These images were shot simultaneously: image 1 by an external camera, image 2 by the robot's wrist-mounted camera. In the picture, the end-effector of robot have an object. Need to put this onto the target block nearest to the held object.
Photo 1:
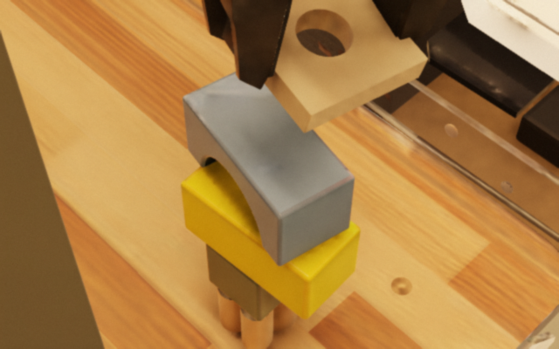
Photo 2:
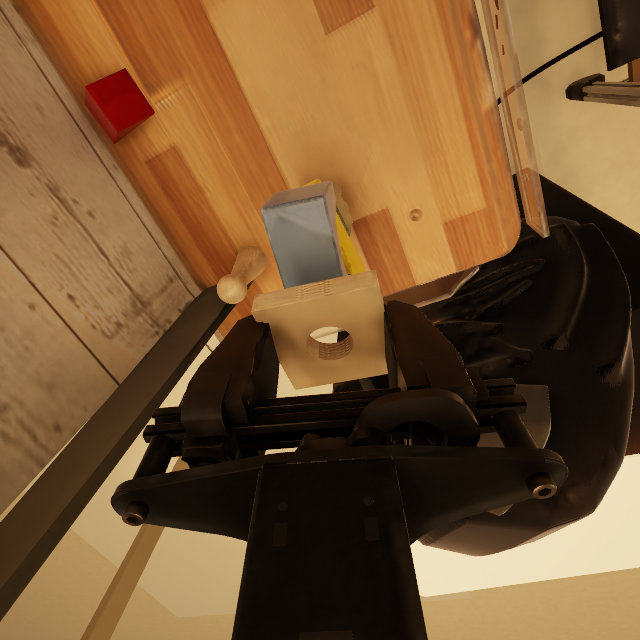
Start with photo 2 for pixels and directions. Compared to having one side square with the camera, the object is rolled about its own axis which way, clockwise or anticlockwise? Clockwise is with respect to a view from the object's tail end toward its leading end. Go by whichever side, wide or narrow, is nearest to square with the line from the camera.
anticlockwise
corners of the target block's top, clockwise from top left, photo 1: [180, 94], [254, 60], [357, 176], [278, 218]
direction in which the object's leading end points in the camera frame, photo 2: [0.00, -0.66, 0.75]
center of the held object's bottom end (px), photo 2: [330, 326]
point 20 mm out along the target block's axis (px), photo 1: [265, 93]
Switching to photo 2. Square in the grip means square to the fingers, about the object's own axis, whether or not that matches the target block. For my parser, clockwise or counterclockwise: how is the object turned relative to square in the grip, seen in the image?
counterclockwise
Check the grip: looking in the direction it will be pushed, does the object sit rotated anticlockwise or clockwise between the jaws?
It sits rotated anticlockwise between the jaws.
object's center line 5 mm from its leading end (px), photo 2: [330, 335]
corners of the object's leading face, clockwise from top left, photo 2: [254, 295], [374, 265], [397, 353], [296, 374]
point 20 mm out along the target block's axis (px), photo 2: [300, 287]
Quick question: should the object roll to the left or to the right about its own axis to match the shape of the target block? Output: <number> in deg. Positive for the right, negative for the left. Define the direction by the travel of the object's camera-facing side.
3.3
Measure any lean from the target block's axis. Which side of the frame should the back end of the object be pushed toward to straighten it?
Left
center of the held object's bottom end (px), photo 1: [318, 51]
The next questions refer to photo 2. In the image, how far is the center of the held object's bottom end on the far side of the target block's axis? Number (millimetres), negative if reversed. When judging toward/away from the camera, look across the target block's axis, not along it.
2
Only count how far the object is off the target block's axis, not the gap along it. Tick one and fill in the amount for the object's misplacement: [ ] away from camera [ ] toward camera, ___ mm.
Away from camera, 2 mm
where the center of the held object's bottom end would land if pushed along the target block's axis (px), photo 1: [313, 136]
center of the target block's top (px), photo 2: [308, 267]
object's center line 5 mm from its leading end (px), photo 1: [322, 40]
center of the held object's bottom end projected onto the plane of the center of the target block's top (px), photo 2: [339, 280]
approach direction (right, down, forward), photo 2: [0.13, -0.52, 0.84]
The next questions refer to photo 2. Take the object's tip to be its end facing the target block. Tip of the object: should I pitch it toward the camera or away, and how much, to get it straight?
Away, 7.8°
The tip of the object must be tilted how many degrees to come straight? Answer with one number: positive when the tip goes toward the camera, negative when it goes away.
-7.8°
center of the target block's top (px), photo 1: [265, 134]
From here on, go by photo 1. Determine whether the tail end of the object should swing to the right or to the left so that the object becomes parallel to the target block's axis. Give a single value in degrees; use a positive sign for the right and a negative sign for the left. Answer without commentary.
-10.2
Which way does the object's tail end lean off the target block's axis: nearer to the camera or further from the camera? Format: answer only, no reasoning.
nearer
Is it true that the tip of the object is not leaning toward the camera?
Yes
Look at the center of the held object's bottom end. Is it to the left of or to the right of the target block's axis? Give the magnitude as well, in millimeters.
right, 16 mm
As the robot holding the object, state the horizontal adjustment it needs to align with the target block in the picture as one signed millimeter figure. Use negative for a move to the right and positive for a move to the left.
+16 mm
